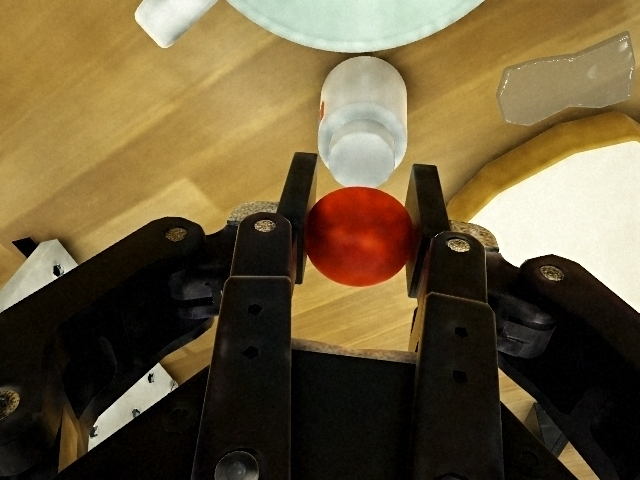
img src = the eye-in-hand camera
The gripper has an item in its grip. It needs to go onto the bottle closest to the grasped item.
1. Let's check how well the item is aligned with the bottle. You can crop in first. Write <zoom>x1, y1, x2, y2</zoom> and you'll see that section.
<zoom>250, 110, 450, 310</zoom>
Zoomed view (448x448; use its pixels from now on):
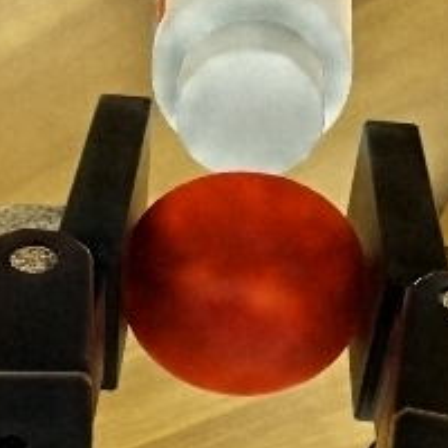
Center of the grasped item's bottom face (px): (243, 272)
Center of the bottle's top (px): (249, 119)
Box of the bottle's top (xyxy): [173, 50, 326, 182]
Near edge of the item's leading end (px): (246, 168)
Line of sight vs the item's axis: 37°
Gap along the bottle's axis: 31.7 mm
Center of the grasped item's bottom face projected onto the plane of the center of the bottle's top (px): (247, 135)
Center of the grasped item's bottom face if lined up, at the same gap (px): (244, 255)
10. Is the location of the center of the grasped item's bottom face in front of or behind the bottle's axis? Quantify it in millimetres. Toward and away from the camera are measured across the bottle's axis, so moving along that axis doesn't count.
2.6 mm behind
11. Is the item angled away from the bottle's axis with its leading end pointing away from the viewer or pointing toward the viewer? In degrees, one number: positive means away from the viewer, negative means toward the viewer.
3
